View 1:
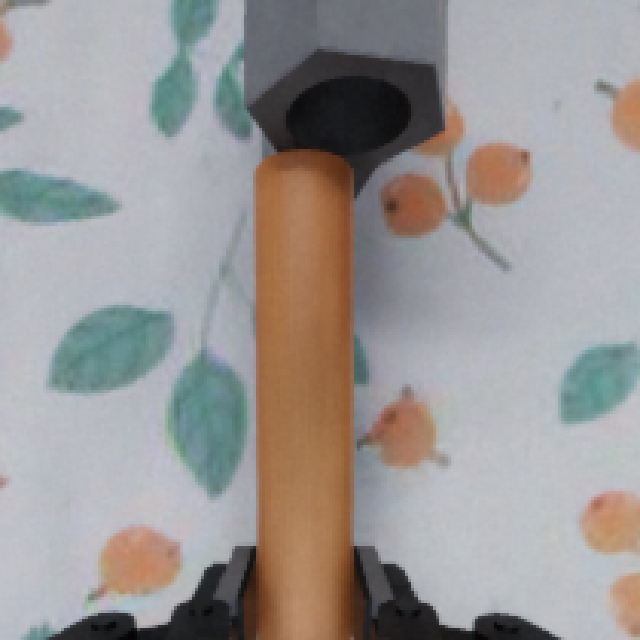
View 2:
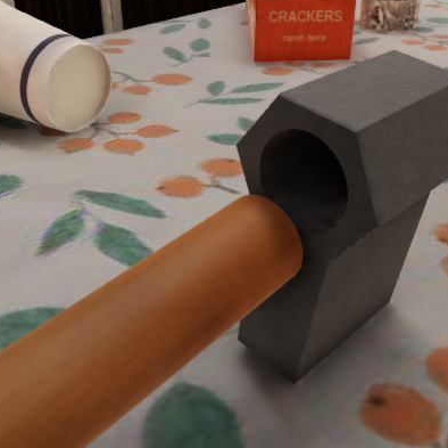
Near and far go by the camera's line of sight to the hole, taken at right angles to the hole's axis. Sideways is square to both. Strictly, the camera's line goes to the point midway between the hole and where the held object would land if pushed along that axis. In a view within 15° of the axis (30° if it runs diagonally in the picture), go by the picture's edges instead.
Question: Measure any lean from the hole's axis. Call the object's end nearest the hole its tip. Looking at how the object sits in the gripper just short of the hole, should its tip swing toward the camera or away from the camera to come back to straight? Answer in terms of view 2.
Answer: Its tip should swing 3° away from the camera.
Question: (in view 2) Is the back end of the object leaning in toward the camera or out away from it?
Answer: away
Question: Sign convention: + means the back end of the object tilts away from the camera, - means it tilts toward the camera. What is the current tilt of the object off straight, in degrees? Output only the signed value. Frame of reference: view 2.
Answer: +3
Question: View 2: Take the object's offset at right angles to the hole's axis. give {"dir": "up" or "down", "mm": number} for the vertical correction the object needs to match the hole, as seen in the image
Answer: {"dir": "up", "mm": 8}
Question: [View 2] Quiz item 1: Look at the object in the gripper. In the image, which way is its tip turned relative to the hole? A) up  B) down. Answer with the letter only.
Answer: A
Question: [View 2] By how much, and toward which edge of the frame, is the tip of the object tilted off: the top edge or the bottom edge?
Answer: 4° toward the top edge
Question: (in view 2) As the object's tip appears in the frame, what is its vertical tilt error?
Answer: Tip tilted up
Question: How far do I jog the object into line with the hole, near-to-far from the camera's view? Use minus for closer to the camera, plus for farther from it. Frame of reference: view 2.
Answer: -20 mm
